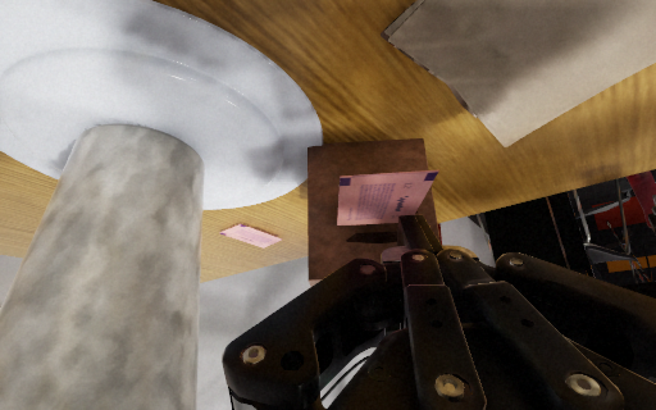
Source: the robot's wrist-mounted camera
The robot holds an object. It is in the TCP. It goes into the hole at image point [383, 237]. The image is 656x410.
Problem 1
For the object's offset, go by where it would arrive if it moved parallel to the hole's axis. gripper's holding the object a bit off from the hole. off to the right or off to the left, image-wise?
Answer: to the left
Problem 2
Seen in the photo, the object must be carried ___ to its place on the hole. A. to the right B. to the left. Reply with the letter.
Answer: A
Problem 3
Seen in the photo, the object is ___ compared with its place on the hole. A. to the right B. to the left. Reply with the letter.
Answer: B
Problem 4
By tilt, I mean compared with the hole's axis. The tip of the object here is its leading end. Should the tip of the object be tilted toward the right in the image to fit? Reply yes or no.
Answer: yes
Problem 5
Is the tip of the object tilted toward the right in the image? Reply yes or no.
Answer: no
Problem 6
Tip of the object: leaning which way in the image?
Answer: Left
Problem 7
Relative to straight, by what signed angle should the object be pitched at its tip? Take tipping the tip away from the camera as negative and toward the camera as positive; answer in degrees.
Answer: +5°
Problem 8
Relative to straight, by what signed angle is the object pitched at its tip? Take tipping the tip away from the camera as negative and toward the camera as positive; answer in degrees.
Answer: -5°
